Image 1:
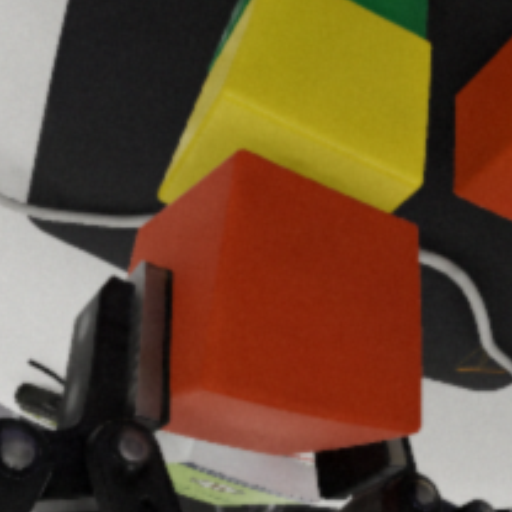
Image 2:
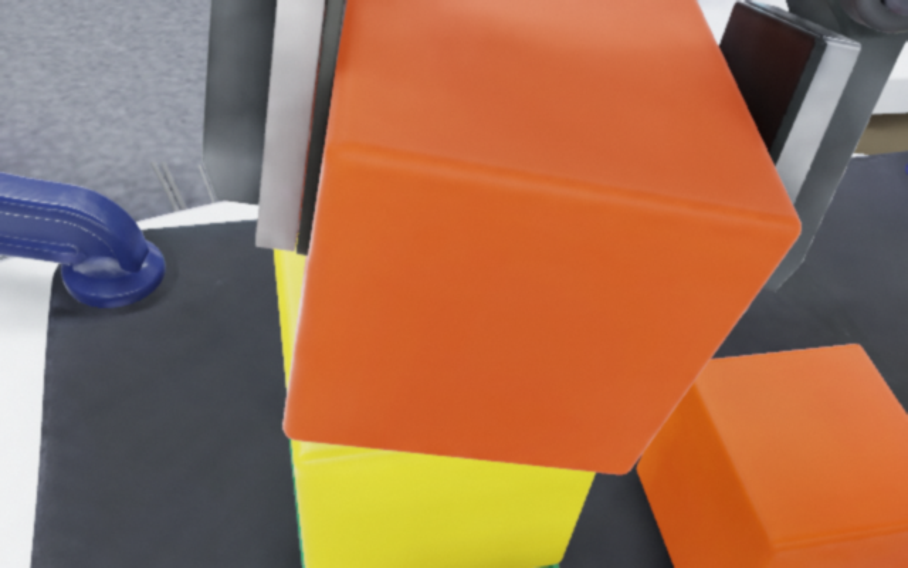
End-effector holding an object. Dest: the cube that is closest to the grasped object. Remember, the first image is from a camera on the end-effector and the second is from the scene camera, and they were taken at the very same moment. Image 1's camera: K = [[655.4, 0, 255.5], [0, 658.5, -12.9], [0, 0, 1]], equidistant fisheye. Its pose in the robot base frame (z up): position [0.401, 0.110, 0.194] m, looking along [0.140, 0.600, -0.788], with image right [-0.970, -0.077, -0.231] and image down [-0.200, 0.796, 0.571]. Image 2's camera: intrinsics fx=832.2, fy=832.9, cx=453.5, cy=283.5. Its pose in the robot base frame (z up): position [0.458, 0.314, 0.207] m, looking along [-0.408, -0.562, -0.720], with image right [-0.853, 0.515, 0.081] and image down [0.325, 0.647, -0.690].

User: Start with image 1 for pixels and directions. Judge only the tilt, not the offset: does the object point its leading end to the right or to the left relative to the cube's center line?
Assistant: Left
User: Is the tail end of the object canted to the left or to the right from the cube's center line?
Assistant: Right
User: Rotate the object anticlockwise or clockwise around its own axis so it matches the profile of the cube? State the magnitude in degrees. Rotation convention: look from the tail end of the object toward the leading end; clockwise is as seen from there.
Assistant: 11° anticlockwise
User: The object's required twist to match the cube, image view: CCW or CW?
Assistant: CCW
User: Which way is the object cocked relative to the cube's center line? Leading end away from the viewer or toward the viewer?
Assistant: Toward
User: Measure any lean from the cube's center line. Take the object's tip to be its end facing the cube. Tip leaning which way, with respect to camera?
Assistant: Toward the camera.
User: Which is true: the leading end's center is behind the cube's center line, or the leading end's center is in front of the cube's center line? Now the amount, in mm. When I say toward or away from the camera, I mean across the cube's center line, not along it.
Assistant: 6.7 mm behind
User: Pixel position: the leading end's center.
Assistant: x=272, y=228
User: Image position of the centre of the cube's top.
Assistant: x=278, y=197
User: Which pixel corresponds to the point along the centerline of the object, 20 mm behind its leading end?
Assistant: x=264, y=304
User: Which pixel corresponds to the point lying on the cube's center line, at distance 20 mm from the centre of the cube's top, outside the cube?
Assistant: x=259, y=268
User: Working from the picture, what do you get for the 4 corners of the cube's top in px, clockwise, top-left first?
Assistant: x=221, y=90, x=425, y=186, x=321, y=273, x=154, y=200
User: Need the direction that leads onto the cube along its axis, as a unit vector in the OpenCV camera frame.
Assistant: [0.23, -0.57, 0.79]
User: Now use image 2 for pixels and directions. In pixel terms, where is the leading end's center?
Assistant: x=456, y=326
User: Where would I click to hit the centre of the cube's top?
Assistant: x=431, y=317
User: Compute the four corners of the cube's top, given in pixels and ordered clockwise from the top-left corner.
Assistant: x=271, y=229, x=532, y=208, x=620, y=421, x=293, y=466
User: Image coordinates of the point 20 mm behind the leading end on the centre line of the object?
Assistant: x=489, y=236
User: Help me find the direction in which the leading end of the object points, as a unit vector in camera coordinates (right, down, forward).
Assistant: [-0.23, 0.68, 0.70]
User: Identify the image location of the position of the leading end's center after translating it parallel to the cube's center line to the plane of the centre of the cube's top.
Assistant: x=454, y=345
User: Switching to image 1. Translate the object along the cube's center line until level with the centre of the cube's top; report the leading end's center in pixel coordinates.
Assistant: x=276, y=213
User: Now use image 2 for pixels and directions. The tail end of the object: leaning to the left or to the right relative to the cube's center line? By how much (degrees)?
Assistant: 9° right
